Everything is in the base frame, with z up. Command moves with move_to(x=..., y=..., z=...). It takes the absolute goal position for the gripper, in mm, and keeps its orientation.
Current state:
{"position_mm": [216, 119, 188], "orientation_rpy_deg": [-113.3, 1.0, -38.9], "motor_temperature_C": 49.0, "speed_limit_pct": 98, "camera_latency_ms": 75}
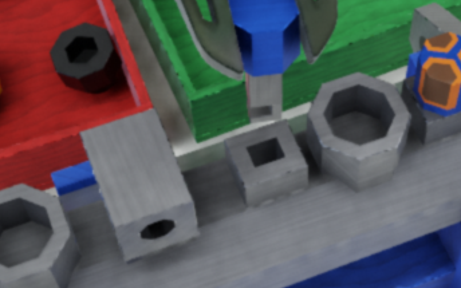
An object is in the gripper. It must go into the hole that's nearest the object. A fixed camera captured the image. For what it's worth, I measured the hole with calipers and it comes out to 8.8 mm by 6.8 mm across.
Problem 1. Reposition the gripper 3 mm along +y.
move_to(x=216, y=122, z=188)
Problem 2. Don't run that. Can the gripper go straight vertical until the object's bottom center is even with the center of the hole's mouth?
move_to(x=216, y=119, z=167)
